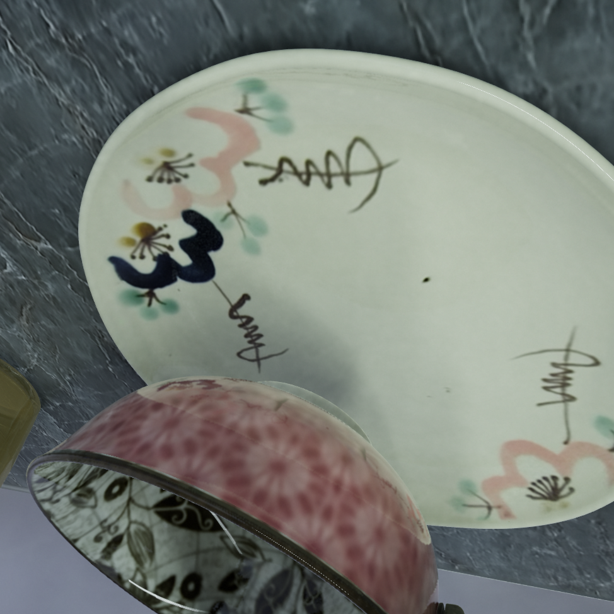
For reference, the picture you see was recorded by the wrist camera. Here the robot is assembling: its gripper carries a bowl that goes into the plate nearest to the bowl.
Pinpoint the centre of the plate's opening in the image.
[348, 354]
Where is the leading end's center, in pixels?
[304, 430]
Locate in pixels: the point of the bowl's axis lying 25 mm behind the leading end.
[268, 498]
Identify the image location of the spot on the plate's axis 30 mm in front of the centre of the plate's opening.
[319, 427]
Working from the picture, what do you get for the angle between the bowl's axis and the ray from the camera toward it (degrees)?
62°
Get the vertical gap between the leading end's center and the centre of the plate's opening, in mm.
28.0 mm
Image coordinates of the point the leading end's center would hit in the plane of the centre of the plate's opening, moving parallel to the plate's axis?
[332, 364]
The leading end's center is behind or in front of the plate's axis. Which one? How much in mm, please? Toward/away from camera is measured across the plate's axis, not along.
Behind, 7.9 mm
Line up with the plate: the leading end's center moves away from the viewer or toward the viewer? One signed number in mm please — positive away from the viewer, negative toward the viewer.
-7.9
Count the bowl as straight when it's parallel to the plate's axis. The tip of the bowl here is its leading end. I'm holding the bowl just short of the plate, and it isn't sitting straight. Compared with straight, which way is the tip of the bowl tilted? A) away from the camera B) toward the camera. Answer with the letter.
B
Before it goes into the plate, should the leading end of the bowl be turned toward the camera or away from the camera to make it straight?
away
